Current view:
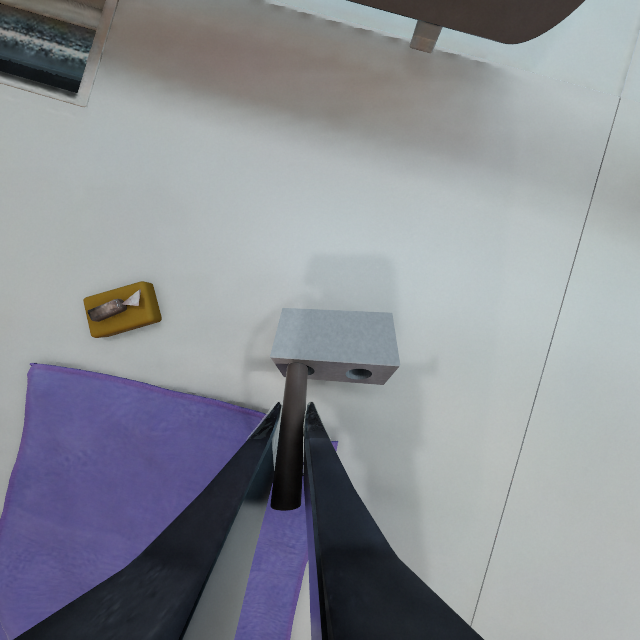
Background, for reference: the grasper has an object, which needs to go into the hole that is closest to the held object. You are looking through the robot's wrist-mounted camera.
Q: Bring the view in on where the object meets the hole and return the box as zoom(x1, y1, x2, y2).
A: zoom(180, 320, 380, 520)
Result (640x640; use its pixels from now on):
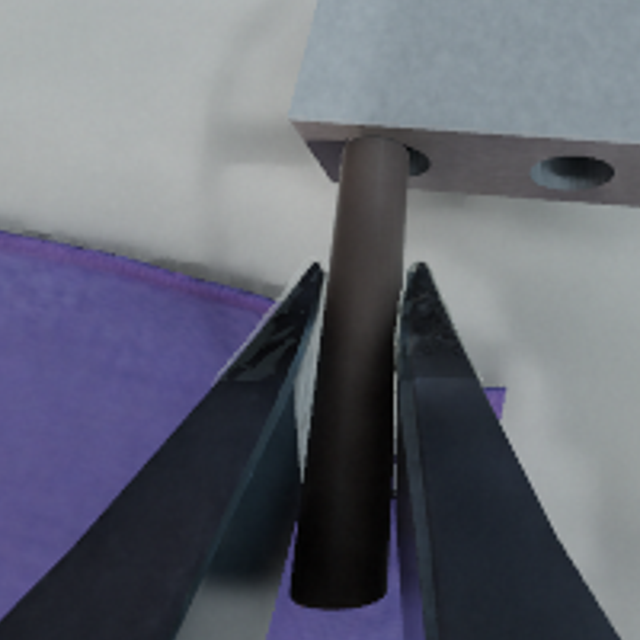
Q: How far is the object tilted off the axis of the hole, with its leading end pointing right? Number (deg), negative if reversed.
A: -4
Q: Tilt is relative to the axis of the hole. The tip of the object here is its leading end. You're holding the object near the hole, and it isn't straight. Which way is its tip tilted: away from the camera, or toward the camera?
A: away
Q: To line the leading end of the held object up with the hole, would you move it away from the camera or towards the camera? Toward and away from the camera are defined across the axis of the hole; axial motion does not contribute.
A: Away
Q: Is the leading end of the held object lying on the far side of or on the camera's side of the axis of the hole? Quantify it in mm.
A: Camera's side, 5.9 mm
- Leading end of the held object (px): (376, 152)
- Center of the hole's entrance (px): (391, 160)
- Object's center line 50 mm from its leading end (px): (346, 516)
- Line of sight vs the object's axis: 68°
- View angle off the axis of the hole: 72°
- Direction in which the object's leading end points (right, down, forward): [0.01, -0.81, 0.59]
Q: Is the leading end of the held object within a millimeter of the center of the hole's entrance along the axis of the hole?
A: Yes
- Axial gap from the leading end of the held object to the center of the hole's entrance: 0.8 mm
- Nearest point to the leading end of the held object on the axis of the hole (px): (390, 164)
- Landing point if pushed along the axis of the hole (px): (377, 148)
